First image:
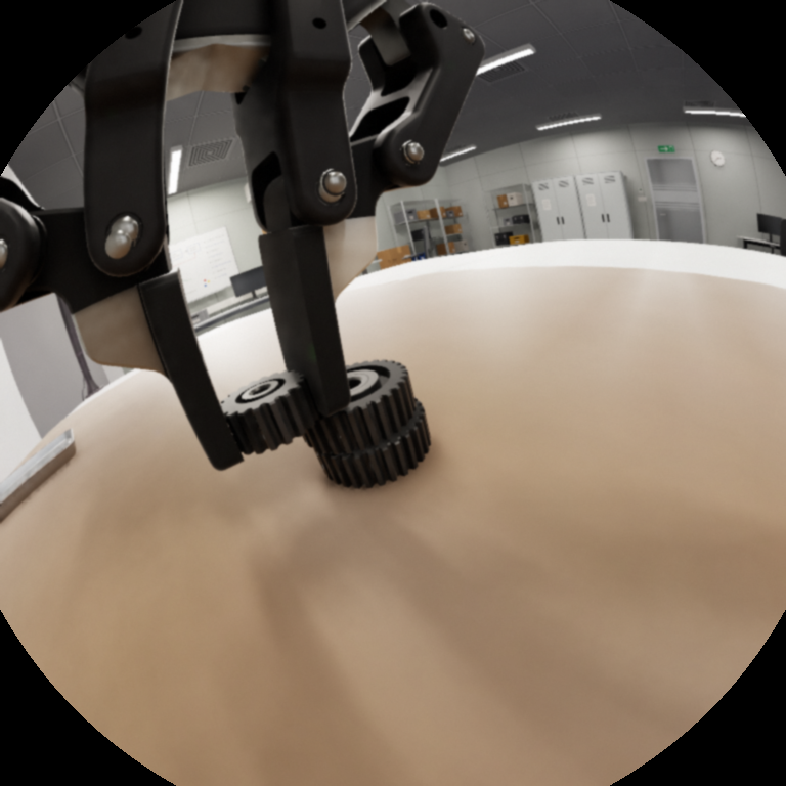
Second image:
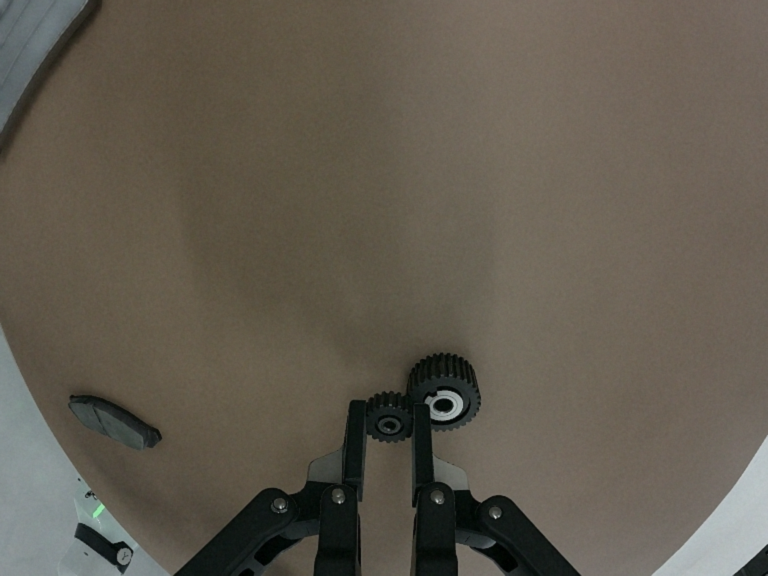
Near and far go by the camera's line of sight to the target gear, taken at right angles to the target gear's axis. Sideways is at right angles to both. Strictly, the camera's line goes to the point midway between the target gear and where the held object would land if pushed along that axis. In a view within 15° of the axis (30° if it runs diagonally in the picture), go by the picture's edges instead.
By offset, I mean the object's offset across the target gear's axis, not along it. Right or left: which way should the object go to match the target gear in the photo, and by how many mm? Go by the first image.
Right, 20.5 mm

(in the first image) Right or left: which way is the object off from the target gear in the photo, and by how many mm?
Left, 20.5 mm

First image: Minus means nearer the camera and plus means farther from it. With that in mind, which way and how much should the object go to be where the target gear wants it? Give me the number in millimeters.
+9.4 mm

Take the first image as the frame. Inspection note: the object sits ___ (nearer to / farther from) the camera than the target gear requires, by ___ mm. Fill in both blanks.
Nearer to, 9.4 mm

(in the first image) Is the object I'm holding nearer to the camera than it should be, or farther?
It's nearer than it should be.
